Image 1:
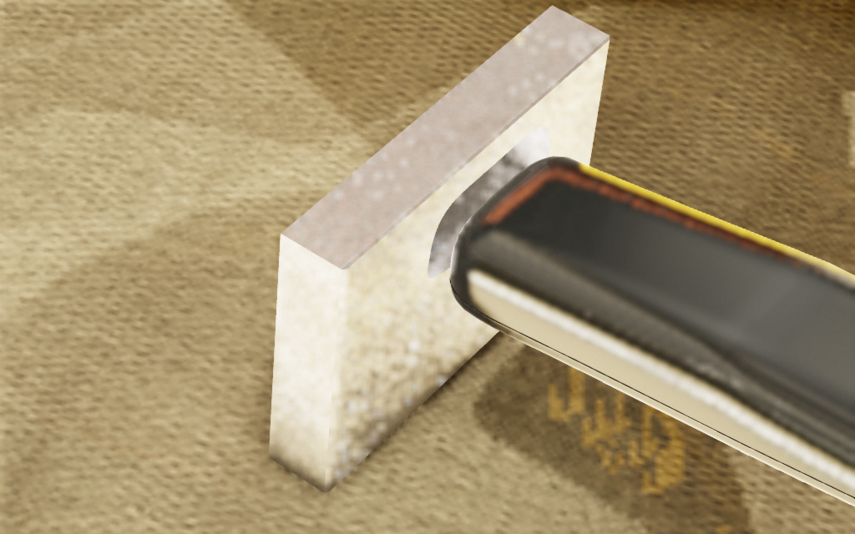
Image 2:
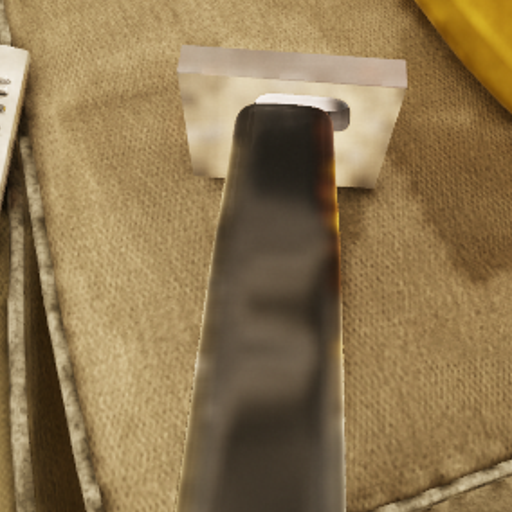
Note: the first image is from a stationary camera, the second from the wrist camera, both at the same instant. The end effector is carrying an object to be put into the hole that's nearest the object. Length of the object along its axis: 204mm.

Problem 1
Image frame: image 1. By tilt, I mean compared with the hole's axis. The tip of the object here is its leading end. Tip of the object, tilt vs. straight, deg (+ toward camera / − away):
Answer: -4.5°
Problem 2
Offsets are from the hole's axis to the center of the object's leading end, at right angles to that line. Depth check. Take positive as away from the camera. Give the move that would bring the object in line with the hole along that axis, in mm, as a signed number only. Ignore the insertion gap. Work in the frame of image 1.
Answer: +7
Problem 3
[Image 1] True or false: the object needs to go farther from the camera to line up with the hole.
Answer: True
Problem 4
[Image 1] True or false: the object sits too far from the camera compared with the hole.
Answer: False
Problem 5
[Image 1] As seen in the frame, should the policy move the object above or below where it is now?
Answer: Above
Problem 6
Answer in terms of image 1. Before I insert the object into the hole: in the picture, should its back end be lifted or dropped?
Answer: Dropped
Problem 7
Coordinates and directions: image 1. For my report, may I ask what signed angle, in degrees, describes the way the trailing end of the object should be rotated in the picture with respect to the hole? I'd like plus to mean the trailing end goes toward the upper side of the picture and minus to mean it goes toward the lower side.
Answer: -4.6°
